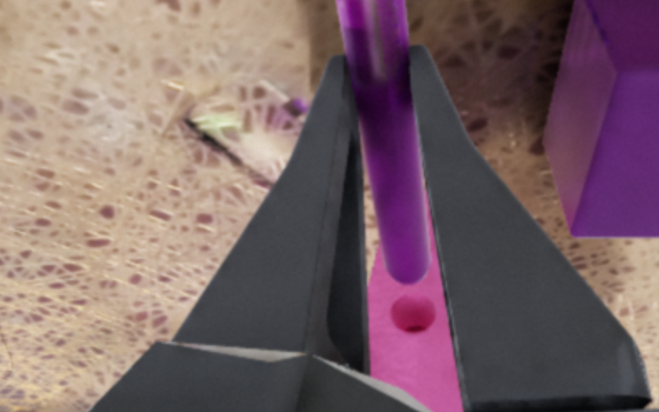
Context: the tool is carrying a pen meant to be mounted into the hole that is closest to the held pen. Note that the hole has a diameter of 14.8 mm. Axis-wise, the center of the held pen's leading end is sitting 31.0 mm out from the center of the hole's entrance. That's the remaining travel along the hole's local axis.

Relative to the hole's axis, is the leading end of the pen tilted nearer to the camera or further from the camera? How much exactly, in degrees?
3 degrees further
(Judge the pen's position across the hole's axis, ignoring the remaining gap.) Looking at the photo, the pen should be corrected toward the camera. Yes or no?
No
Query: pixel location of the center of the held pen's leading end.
(408,268)
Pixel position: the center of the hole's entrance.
(413,312)
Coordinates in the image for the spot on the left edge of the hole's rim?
(389,315)
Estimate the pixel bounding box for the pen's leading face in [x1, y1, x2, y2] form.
[387, 251, 429, 286]
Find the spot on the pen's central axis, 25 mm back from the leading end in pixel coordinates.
(400,212)
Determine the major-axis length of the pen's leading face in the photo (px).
42
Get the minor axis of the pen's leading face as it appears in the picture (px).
35
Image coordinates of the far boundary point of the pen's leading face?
(406,251)
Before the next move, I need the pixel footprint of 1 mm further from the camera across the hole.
2.7
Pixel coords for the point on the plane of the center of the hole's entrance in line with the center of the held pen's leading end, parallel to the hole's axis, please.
(416,330)
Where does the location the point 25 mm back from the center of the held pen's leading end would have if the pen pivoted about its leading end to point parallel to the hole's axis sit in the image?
(400,208)
